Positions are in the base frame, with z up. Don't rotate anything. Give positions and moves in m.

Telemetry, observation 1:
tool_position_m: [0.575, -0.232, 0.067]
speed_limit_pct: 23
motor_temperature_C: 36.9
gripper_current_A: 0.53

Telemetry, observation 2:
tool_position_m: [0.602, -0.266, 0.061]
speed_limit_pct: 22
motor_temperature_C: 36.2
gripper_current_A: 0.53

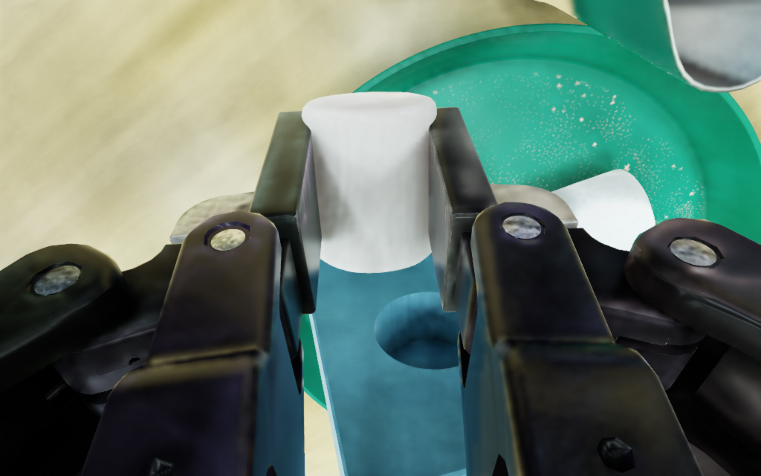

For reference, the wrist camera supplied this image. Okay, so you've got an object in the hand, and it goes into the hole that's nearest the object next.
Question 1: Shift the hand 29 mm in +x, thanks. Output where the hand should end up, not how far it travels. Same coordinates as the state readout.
[0.631, -0.266, 0.061]
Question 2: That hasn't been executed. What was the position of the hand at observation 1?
[0.575, -0.232, 0.067]
